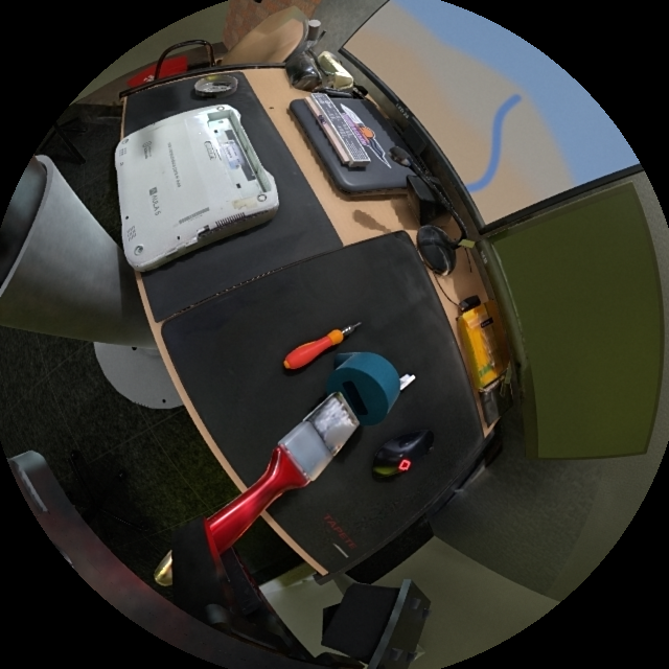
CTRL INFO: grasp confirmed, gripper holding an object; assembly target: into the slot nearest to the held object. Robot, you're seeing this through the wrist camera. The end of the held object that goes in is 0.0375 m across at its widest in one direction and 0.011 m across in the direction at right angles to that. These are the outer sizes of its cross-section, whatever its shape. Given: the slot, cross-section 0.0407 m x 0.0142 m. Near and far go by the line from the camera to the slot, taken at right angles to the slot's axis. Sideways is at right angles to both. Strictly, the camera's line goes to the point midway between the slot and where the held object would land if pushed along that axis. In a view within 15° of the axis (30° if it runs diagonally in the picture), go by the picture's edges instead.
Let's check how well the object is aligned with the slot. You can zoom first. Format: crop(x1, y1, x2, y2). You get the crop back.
crop(230, 300, 410, 480)
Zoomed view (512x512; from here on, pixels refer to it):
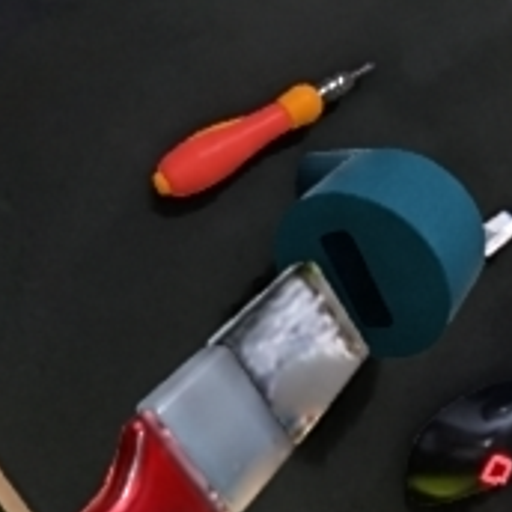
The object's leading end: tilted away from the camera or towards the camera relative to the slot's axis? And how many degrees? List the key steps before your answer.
If it were straight, the object would be seen about 48° from end-on
It's seen about 47° from end-on
Its back end leans 48 - 47 = 1° towards the camera, so its leading end points away from the camera
So: Away, 1 degree
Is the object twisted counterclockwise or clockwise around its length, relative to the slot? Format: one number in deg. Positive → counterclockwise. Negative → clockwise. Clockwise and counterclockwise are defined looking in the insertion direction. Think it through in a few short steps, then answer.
Across its leading end, its midline runs from (305, 260) to (361, 352)
Matched to the slot, that would run from (309, 259) to (357, 353)
So it's rolled about 6° counterclockwise
So: +6
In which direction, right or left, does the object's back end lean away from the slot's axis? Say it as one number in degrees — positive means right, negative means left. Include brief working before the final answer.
Leading end at (333, 307)
50 mm back along its center line: (241, 407)
If it were straight, that would be at (240, 409)
The difference has a component of 0.1 px left
At about 3.74 px/mm, that's 0.1 / 3.74 = 0.0 mm
Its back end leans asin(0.0 / 50) = 0° that way
So: 0
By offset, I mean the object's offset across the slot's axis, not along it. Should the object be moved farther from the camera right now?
Yes
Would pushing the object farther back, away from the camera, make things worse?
No
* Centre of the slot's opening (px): (357, 281)
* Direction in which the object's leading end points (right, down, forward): [0.52, -0.32, 0.79]
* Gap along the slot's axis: 25.0 mm
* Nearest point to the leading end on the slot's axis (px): (320, 322)
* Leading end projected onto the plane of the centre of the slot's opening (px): (370, 266)
